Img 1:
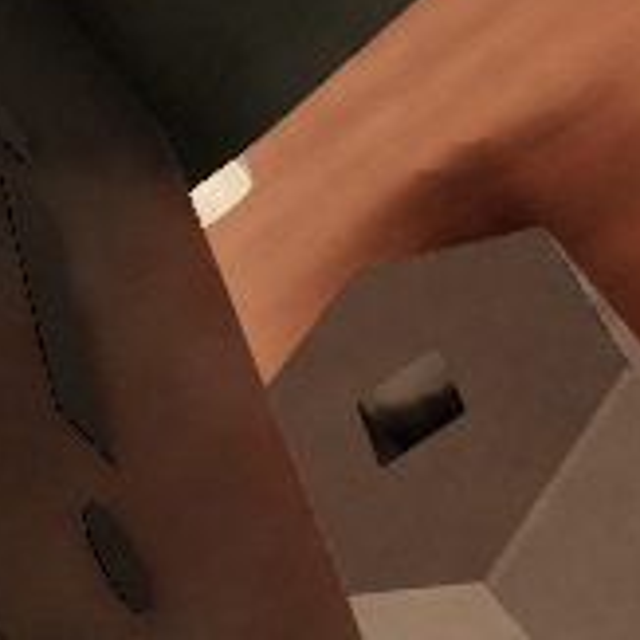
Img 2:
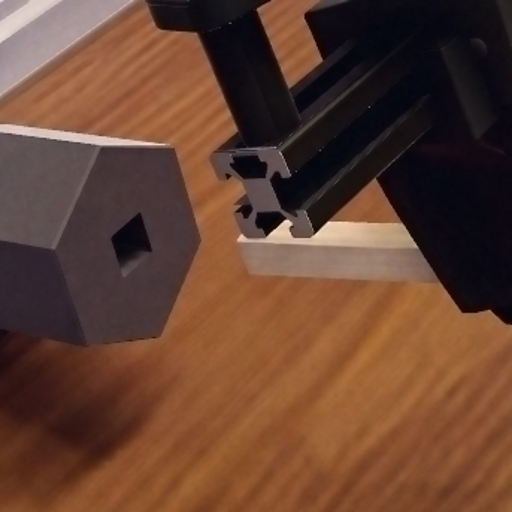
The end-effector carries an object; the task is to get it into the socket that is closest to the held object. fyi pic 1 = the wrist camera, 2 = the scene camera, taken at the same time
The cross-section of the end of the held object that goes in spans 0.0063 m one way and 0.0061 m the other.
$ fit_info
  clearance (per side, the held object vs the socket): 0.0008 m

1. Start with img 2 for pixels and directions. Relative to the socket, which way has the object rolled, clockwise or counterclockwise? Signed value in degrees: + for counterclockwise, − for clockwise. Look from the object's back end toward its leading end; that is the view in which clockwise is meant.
1

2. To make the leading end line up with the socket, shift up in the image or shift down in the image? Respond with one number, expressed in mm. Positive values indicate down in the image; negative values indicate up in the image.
2.7

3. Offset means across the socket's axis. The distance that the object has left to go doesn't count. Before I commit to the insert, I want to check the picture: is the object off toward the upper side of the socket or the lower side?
It's off toward the upper side in the picture.

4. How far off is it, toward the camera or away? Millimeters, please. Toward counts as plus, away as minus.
+2.4 mm

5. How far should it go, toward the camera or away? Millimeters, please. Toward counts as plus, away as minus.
-2.4 mm

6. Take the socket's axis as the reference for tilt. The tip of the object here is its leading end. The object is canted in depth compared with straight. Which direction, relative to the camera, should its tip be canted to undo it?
Toward the camera

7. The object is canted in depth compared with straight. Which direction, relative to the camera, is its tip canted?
Away from the camera
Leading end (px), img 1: (215, 190)
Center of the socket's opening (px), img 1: (409, 406)
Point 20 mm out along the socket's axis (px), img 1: (244, 212)
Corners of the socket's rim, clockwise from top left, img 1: (355, 402), (437, 346), (467, 411), (380, 469)
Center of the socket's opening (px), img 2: (131, 244)
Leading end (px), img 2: (250, 246)
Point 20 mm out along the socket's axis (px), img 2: (232, 261)
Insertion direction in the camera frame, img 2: [-0.82, -0.15, 0.56]
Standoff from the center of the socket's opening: 24.7 mm
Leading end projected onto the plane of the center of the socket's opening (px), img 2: (124, 226)
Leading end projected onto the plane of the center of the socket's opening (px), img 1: (425, 436)
